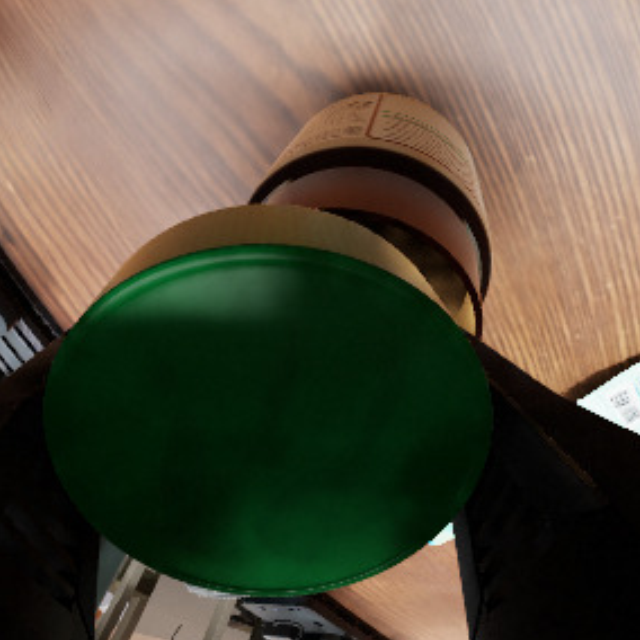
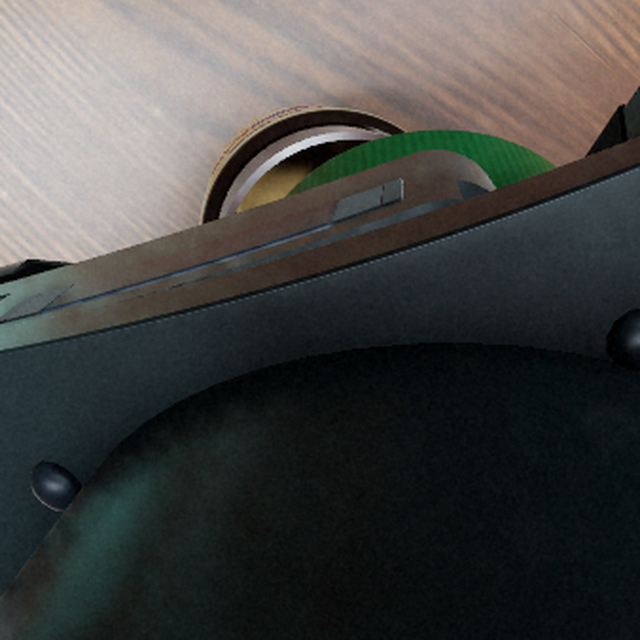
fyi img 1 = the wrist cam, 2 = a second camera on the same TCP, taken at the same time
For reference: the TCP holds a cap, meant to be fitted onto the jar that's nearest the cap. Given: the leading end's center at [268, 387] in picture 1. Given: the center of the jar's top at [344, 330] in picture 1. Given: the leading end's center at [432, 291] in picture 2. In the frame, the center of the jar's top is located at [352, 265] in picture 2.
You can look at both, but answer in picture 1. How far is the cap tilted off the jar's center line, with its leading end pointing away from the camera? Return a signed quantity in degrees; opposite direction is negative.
19
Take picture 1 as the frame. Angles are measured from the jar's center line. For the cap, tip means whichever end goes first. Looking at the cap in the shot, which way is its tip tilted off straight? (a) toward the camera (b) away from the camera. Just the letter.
b
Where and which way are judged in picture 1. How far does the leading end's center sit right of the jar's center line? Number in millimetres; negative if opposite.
-10.7
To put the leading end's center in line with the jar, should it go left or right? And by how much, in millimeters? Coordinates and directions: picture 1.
10.7 mm right
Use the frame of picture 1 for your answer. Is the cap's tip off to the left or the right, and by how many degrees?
The left, 12°
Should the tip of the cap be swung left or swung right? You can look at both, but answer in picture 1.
It should be swung right.
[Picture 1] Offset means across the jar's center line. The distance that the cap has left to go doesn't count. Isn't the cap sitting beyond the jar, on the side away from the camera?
No
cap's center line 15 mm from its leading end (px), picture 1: [267, 436]
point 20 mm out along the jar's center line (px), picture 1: [326, 397]
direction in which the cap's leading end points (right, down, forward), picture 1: [-0.02, -0.18, 0.98]
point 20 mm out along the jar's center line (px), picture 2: [372, 291]
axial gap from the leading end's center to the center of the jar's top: 23.2 mm
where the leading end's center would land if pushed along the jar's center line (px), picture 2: [400, 262]
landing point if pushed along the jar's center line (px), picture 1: [299, 311]
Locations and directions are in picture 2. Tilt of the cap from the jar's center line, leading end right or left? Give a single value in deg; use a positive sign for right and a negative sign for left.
10
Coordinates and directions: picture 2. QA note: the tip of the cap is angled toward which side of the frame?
Right
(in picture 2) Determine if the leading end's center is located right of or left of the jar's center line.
right
